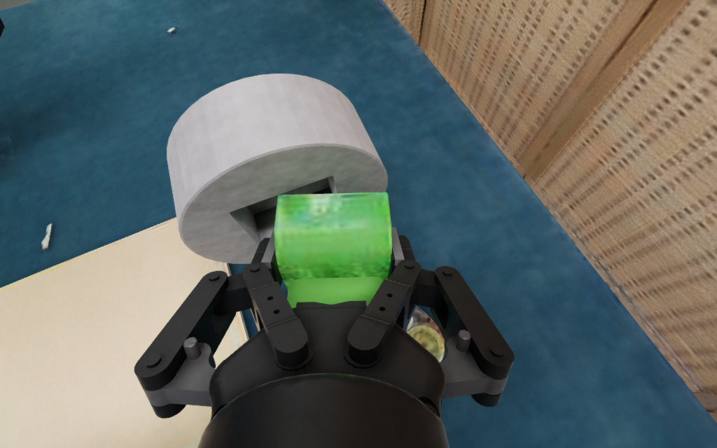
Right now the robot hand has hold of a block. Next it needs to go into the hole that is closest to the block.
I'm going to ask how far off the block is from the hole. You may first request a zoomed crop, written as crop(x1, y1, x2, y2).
crop(190, 60, 460, 330)
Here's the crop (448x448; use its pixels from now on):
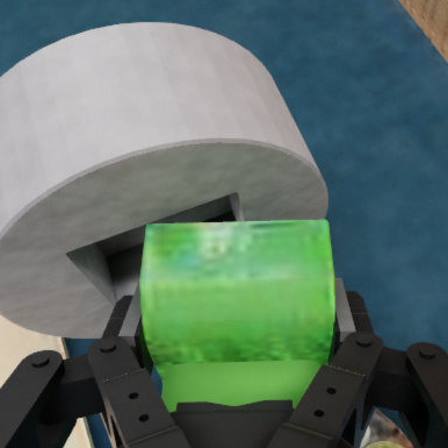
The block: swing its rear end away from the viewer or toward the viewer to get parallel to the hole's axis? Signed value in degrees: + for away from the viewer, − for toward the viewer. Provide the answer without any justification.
9
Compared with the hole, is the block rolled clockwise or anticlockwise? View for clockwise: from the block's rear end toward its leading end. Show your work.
Across its leading end, its midline runs from [160, 271] to [321, 267]
Matched to the hole, that would run from [162, 275] to [322, 262]
So it's rolled about 6° clockwise
Answer: Clockwise
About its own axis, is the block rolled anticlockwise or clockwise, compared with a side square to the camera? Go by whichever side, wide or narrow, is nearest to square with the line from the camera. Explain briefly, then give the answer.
Across its leading end, its midline runs from [160, 271] to [321, 267]
Square to the camera, that would run from [159, 269] to [321, 268]
So it's rolled about 3° anticlockwise
Answer: Anticlockwise
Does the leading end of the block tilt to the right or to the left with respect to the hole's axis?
Right
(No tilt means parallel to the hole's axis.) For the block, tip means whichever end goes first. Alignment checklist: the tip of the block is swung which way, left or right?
right
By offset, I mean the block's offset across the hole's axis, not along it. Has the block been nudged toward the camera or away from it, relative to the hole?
Toward it
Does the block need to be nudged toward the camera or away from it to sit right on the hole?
Away from it
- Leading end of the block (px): [241, 269]
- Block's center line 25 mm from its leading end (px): [241, 326]
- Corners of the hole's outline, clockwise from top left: [64, 253], [237, 191], [254, 264], [121, 314]
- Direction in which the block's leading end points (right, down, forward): [-0.04, -0.84, 0.55]
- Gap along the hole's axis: 15.6 mm
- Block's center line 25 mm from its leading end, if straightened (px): [263, 326]
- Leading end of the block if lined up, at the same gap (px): [184, 293]
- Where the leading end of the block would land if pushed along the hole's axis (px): [228, 236]
